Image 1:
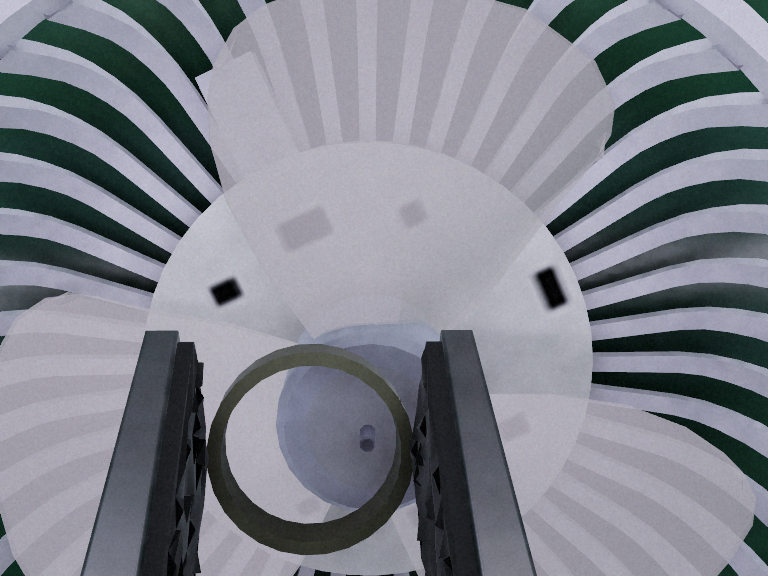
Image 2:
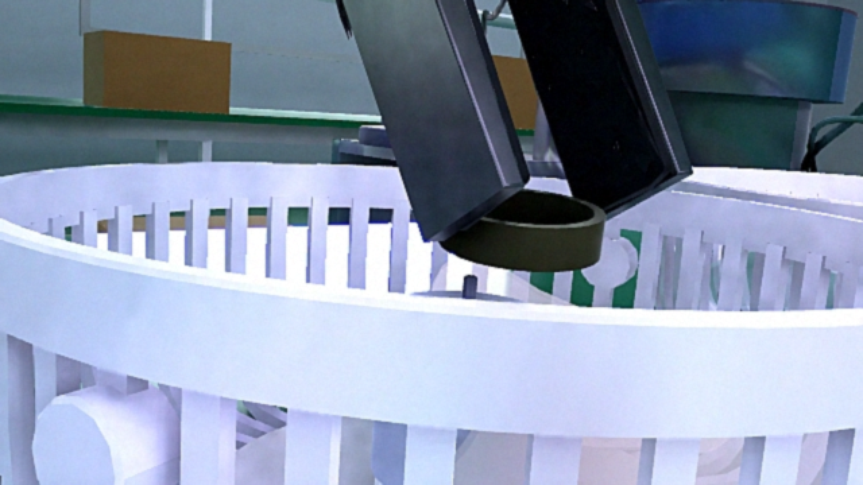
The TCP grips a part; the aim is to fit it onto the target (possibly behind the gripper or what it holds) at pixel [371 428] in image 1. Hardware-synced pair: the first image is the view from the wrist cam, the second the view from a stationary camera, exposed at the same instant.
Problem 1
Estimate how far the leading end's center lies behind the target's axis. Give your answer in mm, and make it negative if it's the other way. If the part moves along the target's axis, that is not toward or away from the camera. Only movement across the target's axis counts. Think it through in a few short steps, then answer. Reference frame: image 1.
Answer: Image 1: leading end at (311, 440), target at (371, 428)
Image 2: leading end at (518, 246), target at (467, 307)
Let g be the gap along the axis, d the offset away from image 1's camera, and s the offset to the right in image 1
s ≈ -8.9 mm
In image 1 it looks 1.8 mm out along the axis: 0.35 g + 0.93 d + 0.08 s = 1.8
In image 2 it looks 11.5 mm out along the axis: 0.97 g + 0.19 d - 0.12 s = 11.5
Solving: g = 11.0 mm, d = -1.5 mm
Final answer: -1.5

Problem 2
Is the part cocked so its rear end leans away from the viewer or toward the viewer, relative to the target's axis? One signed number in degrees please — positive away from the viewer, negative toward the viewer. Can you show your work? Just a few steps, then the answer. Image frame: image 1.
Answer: Leading end at (311, 440)
10 mm back along its center line: (311, 460)
If it were straight, that would be at (306, 467)
The difference has a component of 7.9 px toward the viewer
At about 6.99 px/mm, that's 7.9 / 6.99 = 1.1 mm
Its rear end leans asin(1.1 / 10) = 6° that way, so its leading end points away from the viewer
Final answer: -6

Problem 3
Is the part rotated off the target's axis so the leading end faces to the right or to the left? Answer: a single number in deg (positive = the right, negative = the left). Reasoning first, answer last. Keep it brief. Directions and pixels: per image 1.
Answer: Leading end at (311, 440)
10 mm back along its center line: (311, 460)
If it were straight, that would be at (306, 467)
The difference has a component of 4.2 px to the right
At about 7.44 px/mm, that's 4.2 / 7.44 = 0.6 mm
Its rear end leans asin(0.6 / 10) = 3° that way, so its leading end points to the left
Final answer: -3

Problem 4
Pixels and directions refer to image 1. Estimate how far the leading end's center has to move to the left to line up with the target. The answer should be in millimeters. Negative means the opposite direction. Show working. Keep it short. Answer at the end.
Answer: Leading end at (311, 440), target at (371, 428)
Gap along the axis ≈ 10.9 mm
Pushed straight on, it lands at (315, 415)
Its miss has a component of 56.6 px to the left
Scale that way ≈ 6.37 px/mm
Offset = 56.6 / 6.37 = 8.9 mm
Final answer: -8.9

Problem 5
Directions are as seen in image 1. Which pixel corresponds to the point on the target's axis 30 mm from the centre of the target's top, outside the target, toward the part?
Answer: (371, 511)

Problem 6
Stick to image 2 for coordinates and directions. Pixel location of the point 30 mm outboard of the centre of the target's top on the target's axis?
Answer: (481, 135)

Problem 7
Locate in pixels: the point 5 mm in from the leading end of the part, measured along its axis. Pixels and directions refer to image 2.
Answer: (521, 219)

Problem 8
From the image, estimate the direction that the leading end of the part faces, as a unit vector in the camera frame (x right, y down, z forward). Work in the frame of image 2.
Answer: [-0.08, 0.96, 0.28]

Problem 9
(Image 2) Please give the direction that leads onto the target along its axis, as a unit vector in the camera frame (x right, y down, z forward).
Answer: [-0.07, 0.99, 0.15]

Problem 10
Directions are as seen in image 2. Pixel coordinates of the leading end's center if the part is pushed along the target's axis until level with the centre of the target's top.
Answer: (513, 306)

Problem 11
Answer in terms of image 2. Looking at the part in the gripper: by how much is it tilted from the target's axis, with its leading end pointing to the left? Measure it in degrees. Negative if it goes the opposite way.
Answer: 1
